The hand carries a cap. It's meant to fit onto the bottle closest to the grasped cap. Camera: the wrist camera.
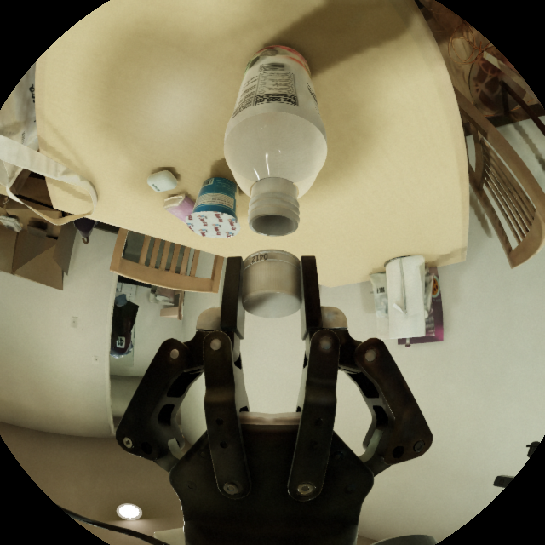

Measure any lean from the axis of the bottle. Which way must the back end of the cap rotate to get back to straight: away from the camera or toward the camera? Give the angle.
Away from the camera, 19°
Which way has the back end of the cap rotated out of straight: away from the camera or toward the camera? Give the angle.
Toward the camera, 19°
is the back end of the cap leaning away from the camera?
no
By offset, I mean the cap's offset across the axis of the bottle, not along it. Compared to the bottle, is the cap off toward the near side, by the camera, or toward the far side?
Toward the far side, 15.6 mm.
